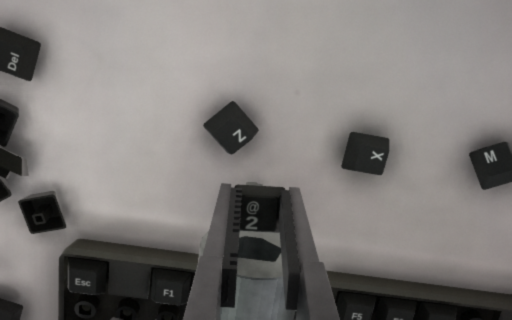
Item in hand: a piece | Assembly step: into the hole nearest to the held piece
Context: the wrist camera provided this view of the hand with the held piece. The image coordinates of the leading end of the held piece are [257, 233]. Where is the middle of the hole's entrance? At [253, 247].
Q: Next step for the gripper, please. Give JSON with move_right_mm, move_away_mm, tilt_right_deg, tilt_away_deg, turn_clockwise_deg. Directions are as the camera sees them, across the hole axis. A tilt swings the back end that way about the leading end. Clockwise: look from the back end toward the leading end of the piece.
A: {"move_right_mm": -0.5, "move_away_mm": 3.2, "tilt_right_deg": 4, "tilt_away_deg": 0, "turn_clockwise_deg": 0}
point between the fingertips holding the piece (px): [259, 202]
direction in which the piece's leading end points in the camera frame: [-0.06, 0.93, 0.37]
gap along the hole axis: 8 mm
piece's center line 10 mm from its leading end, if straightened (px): [260, 209]
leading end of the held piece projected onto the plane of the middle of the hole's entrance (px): [253, 252]
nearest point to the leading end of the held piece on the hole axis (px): [256, 228]
